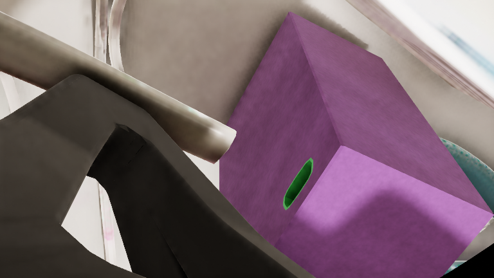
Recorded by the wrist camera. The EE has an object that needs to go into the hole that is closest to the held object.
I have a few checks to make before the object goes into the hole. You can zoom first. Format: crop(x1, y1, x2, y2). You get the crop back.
crop(120, 28, 370, 278)
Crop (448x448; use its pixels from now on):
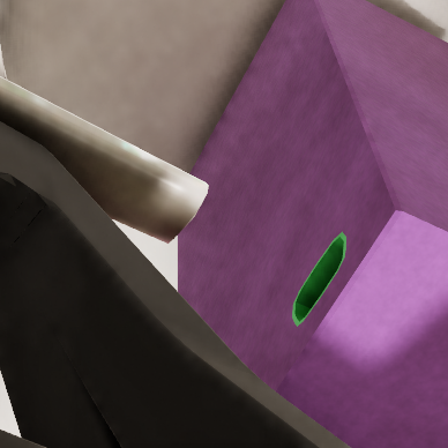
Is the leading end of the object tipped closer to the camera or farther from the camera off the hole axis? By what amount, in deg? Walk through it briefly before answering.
Leading end at (194, 216)
10 mm back along its center line: (108, 178)
If it were straight, that would be at (103, 177)
The difference has a component of 2.7 px closer to the camera
At about 1.42 px/mm, that's 2.7 / 1.42 = 1.9 mm
Its tail end leans asin(1.9 / 10) = 11° that way, so its leading end points farther from the camera
=> Farther, 11 deg
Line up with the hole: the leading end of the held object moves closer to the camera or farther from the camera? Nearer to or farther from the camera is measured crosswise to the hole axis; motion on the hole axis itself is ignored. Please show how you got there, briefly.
Leading end at (194, 216), hole at (319, 279)
Gap along the axis ≈ 15.3 mm
Pushed straight in, it lands at (324, 272)
Its miss has a component of 2.4 px closer to the camera
Scale that way ≈ 3.41 px/mm
Offset = 2.4 / 3.41 = 0.7 mm
=> Farther
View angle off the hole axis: 69 deg
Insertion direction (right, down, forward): [0.89, 0.39, 0.25]
